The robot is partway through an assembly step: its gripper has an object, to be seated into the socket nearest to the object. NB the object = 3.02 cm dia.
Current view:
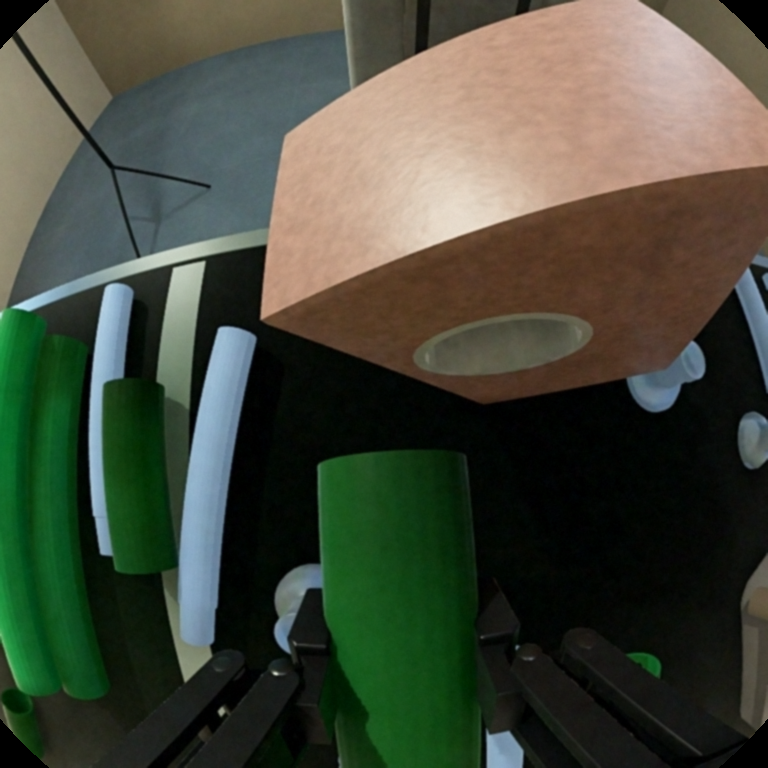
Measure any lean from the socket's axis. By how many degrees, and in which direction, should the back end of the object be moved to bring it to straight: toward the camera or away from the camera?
8°, away from the camera

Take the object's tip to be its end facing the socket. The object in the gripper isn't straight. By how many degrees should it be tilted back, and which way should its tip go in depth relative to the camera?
8°, tip toward the camera

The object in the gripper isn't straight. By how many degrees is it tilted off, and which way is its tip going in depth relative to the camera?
8°, tip away from the camera

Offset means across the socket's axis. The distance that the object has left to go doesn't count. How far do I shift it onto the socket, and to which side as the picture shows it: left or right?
25.9 mm to the right

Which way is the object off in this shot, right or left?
It's off to the left.
